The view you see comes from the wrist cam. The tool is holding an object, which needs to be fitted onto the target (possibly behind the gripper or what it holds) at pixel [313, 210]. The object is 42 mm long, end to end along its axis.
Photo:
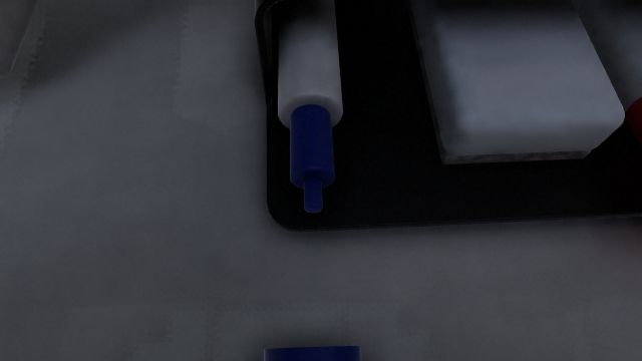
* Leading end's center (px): (312, 347)
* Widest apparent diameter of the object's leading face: 97 px
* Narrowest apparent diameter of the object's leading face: 2 px
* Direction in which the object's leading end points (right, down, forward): [-0.03, -0.92, 0.38]
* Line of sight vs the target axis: 66 degrees
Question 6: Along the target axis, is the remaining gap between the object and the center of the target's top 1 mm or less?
No
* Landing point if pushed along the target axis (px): (306, 206)
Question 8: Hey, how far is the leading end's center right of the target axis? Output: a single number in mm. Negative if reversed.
-1.5
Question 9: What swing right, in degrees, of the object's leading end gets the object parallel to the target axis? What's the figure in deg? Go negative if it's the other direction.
-1
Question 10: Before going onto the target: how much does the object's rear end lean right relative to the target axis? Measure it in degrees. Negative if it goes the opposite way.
-1
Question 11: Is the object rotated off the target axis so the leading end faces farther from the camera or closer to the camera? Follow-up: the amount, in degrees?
Closer, 6 degrees
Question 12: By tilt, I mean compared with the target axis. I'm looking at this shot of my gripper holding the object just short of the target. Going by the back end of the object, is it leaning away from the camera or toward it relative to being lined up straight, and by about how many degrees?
Away from the camera, 6°
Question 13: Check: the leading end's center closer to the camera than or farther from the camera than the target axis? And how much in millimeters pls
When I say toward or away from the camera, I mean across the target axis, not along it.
Closer, 2.4 mm
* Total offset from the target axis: 2.9 mm
